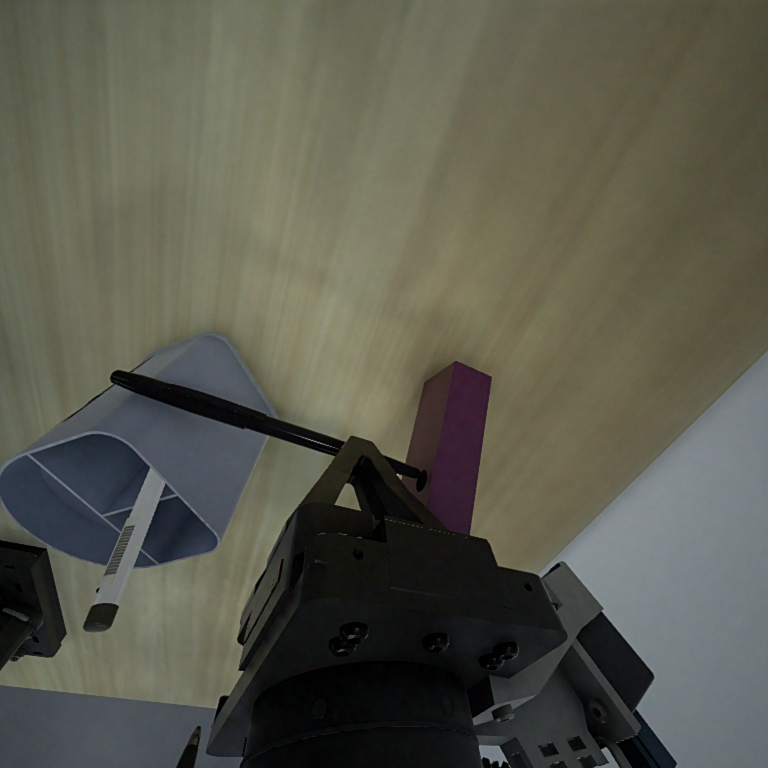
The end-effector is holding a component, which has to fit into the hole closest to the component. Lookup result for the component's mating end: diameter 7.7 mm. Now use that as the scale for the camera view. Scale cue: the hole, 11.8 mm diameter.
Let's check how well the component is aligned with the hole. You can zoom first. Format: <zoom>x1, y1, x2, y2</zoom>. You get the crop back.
<zoom>380, 410, 480, 510</zoom>
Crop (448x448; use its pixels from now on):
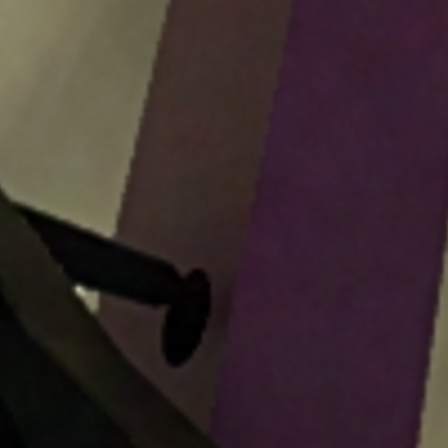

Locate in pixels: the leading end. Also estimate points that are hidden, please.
(176, 289)

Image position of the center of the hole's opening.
(186, 317)

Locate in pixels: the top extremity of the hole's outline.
(200, 268)

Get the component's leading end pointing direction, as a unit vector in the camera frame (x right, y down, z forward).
[0.91, 0.35, 0.23]

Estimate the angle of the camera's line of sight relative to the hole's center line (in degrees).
65°

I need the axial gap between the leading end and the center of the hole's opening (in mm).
1.5 mm

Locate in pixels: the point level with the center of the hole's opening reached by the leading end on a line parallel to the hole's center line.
(187, 292)

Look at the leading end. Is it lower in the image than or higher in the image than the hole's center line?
Higher

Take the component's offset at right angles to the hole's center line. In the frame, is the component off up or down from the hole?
up

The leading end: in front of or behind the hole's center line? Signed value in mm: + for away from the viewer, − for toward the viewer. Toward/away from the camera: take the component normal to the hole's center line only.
+1.5
